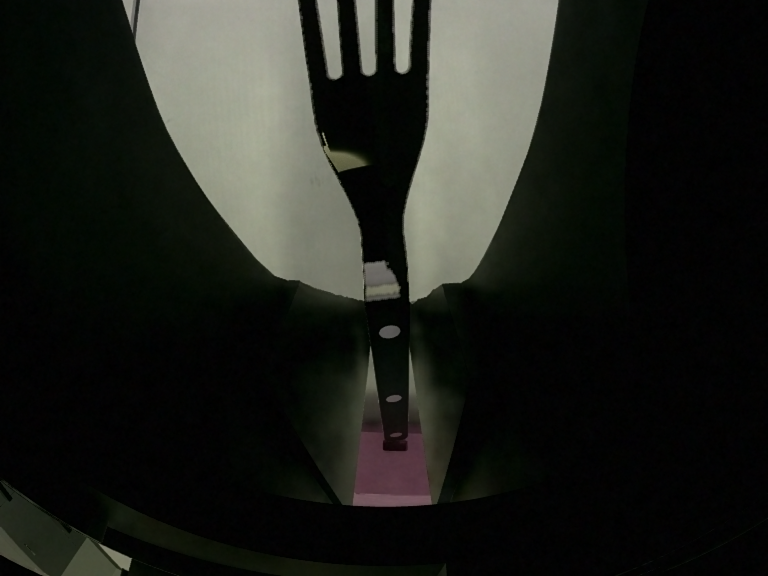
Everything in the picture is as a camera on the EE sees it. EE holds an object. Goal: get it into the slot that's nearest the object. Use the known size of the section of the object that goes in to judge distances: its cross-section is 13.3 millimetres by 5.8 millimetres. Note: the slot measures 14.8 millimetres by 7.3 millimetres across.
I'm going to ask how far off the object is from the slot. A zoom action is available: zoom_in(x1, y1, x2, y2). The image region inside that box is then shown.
zoom_in(350, 370, 450, 470)
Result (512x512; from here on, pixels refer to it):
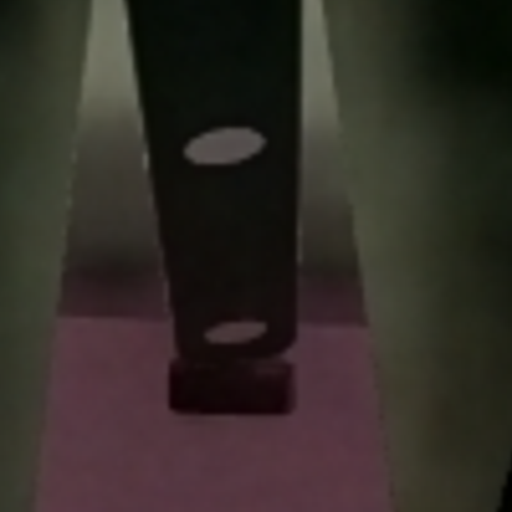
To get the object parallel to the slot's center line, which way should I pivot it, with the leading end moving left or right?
Left
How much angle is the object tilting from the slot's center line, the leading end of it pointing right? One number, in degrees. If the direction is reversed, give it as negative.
+3
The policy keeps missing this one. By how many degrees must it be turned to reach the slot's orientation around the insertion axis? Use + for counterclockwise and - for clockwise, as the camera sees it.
-9°
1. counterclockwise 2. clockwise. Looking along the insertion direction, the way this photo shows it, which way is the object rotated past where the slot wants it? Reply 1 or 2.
1
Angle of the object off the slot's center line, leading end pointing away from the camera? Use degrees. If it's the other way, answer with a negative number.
+6
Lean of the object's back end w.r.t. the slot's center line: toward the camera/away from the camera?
Toward
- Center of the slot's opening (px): [231, 386]
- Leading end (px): [234, 344]
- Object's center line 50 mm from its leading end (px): [223, 158]
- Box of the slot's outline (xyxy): [166, 356, 296, 416]
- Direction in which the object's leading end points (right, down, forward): [0.05, 0.69, 0.73]
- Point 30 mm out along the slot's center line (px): [247, 276]
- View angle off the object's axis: 19 degrees
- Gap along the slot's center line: 12 mm
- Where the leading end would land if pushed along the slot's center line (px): [229, 386]
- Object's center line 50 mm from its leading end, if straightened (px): [264, 112]
